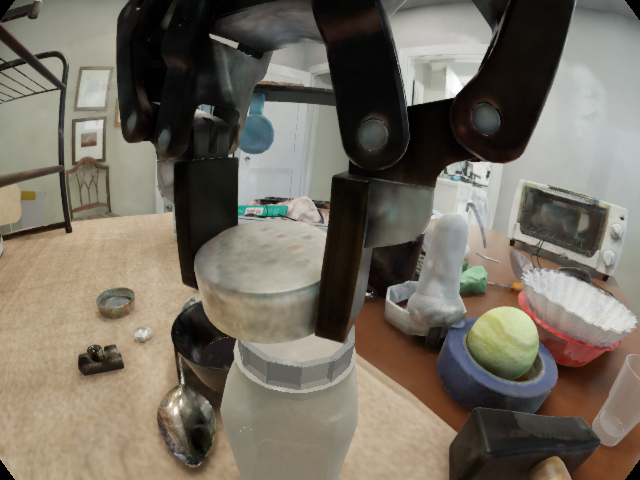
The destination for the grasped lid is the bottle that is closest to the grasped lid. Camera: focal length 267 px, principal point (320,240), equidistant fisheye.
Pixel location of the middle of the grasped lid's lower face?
(272,294)

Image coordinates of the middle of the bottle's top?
(296,325)

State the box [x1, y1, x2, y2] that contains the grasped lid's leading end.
[204, 260, 342, 346]

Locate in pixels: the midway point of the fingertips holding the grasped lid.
(270,299)

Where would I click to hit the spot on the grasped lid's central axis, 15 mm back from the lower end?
(269,250)

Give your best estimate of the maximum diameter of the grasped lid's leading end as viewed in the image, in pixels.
139 px

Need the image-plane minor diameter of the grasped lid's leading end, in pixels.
85 px

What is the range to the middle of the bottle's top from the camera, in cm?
8.0 cm

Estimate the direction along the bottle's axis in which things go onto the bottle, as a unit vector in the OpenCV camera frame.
[-0.09, 0.95, 0.28]

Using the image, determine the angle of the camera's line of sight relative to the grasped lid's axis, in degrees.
52°

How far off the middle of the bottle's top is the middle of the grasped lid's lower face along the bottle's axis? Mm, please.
7.9 mm

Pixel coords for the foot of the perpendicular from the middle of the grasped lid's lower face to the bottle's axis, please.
(298,303)

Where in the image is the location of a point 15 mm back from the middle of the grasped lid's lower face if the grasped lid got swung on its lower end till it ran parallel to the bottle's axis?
(273,246)

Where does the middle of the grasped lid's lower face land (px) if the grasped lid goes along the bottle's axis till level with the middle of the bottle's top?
(271,317)

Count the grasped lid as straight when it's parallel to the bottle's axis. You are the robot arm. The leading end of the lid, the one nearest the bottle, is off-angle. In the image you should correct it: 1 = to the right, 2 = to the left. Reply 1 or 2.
2

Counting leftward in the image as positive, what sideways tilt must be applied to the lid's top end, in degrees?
-4°

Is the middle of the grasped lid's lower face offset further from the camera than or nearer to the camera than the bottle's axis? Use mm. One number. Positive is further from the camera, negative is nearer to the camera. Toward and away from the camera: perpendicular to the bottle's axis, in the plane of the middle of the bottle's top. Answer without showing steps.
4.0

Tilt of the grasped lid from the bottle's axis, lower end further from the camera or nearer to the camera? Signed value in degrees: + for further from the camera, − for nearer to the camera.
9

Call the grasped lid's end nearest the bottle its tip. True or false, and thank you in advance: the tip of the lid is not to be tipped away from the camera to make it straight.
True
